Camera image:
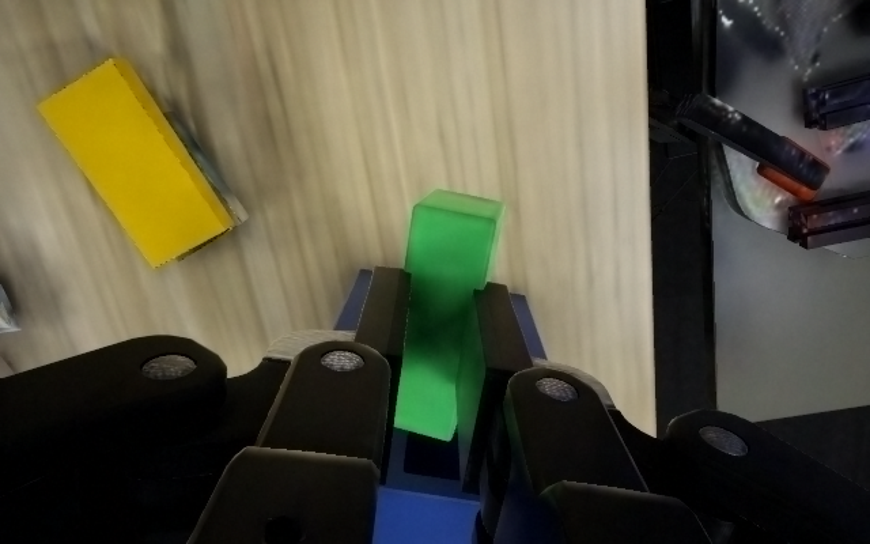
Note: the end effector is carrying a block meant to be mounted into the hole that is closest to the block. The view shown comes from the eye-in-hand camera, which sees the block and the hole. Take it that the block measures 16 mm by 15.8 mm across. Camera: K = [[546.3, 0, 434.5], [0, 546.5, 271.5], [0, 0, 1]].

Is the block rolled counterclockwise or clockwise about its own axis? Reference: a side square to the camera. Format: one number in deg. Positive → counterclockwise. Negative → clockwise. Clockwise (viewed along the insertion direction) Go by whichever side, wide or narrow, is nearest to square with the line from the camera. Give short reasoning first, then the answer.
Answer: Across its leading end, its midline runs from (390, 405) to (457, 424)
Square to the camera, that would run from (388, 408) to (458, 421)
So it's rolled about 9° clockwise
Final answer: -9
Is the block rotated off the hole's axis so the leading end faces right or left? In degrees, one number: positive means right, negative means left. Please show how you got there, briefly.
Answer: Leading end at (423, 414)
30 mm back along its center line: (445, 291)
If it were straight, that would be at (446, 292)
The difference has a component of 0.8 px left
At about 4.87 px/mm, that's 0.8 / 4.87 = 0.2 mm
Its tail end leans asin(0.2 / 30) = 0° that way
Final answer: 0
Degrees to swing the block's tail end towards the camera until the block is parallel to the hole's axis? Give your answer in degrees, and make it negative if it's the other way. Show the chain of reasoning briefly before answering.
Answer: If it were straight, the block would be seen about 56° from end-on
It's seen about 56° from end-on
Its tail end leans 56 - 56 = 0°
Final answer: 0
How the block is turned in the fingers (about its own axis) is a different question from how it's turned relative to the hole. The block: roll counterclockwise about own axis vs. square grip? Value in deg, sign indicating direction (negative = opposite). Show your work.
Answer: Across its leading end, its midline runs from (390, 405) to (457, 424)
Square in the fingers, that would run from (388, 410) to (458, 419)
So it's rolled about 14° clockwise
Final answer: -14
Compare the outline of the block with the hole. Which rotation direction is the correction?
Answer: Counterclockwise
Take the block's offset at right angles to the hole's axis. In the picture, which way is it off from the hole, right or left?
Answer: left
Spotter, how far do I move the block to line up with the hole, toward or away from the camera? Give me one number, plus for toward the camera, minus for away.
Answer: +1.2 mm
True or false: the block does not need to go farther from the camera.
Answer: True
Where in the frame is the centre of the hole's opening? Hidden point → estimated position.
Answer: (442, 452)
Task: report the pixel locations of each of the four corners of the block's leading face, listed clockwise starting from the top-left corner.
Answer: (400, 388), (464, 406), (450, 445), (378, 424)
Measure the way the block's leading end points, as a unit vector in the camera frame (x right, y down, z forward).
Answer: [-0.16, 0.93, 0.33]
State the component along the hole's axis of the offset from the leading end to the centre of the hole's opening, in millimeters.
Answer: 8.0
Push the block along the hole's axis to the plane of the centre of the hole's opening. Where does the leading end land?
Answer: (418, 444)
